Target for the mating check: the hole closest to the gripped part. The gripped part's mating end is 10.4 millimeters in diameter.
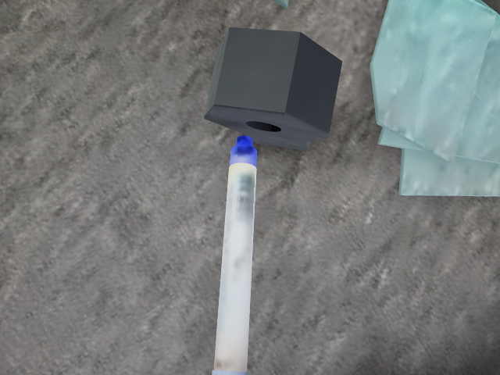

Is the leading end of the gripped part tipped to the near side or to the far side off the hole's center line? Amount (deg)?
19° to the far side

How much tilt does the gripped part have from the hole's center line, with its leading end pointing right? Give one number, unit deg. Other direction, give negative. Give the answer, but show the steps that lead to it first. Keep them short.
Leading end at x=244, y=139
50 mm back along its center line: x=237, y=260
If it were straight, that would be at x=220, y=260
The difference has a component of 16.3 px right
At about 2.62 px/mm, that's 16.3 / 2.62 = 6.2 mm
Its back end leans asin(6.2 / 50) = 7° that way, so its leading end points left
Final answer: -7
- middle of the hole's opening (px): x=263, y=126
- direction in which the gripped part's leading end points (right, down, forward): [0.05, -0.92, 0.38]
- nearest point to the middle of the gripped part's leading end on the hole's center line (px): x=260, y=141
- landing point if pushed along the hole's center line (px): x=247, y=125
